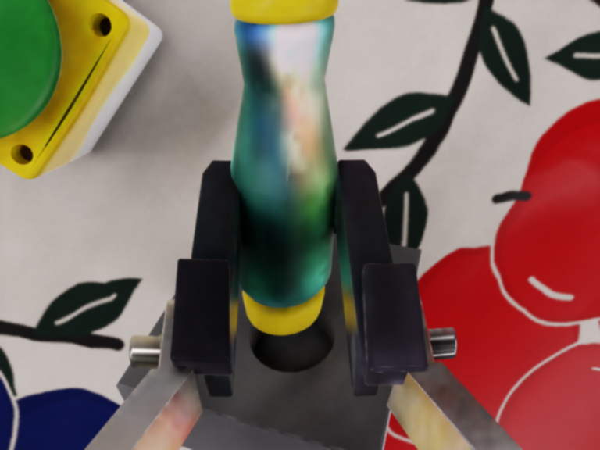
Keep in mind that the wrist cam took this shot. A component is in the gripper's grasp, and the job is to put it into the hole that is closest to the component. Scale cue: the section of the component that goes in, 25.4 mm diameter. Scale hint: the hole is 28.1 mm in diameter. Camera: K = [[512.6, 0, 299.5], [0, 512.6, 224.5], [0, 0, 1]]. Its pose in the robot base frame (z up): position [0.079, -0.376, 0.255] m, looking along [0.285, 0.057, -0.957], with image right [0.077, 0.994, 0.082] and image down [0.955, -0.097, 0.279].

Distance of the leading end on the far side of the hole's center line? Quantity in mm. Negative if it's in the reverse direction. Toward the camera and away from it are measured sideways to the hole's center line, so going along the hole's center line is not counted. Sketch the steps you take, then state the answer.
Leading end at [283, 312], hole at [292, 333]
Gap along the axis ≈ 8.9 mm
Pushed straight in, it lands at [285, 329]
Its miss has a component of 4.6 px farther from the camera
Scale that way ≈ 2.55 px/mm
Offset = 4.6 / 2.55 = 1.8 mm
=> 1.8
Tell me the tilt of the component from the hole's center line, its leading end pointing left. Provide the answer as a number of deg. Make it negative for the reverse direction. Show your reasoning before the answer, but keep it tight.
Leading end at [283, 312]
50 mm back along its center line: [274, 167]
If it were straight, that would be at [272, 183]
The difference has a component of 3.6 px right
At about 3.96 px/mm, that's 3.6 / 3.96 = 0.9 mm
Its tail end leans asin(0.9 / 50) = 1° that way, so its leading end points left
=> 1
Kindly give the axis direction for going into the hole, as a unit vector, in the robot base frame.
[0.90, 0.00, -0.43]
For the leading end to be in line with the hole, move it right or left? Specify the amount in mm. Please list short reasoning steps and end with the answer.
Leading end at [283, 312], hole at [292, 333]
Gap along the axis ≈ 8.9 mm
Pushed straight in, it lands at [285, 329]
Its miss has a component of 6.5 px left
Scale that way ≈ 3.11 px/mm
Offset = 6.5 / 3.11 = 2.1 mm
=> Right, 2.1 mm
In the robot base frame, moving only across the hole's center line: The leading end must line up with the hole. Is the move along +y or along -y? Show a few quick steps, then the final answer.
Move right ≈ 2.1 mm, along [0.01, 1.00, 0.02]
Move farther from the camera ≈ -1.8 mm, along [-0.43, 0.02, -0.90]
y: 2.1 × 1.0 + -1.8 × 0.02 = 2.1 mm
=> +y
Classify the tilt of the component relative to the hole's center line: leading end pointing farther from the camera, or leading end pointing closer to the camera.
Closer
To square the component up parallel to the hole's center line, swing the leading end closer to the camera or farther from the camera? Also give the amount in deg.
Farther, 9°
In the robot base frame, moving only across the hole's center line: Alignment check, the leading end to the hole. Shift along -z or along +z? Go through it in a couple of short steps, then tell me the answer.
Move right ≈ 2.1 mm, along [0.01, 1.00, 0.02]
Move farther from the camera ≈ -1.8 mm, along [-0.43, 0.02, -0.90]
z: 2.1 × 0.02 + -1.8 × -0.9 = 1.7 mm
=> +z
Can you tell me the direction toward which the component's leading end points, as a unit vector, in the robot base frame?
[0.96, -0.02, -0.28]
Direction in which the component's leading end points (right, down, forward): [0.03, 0.84, 0.54]
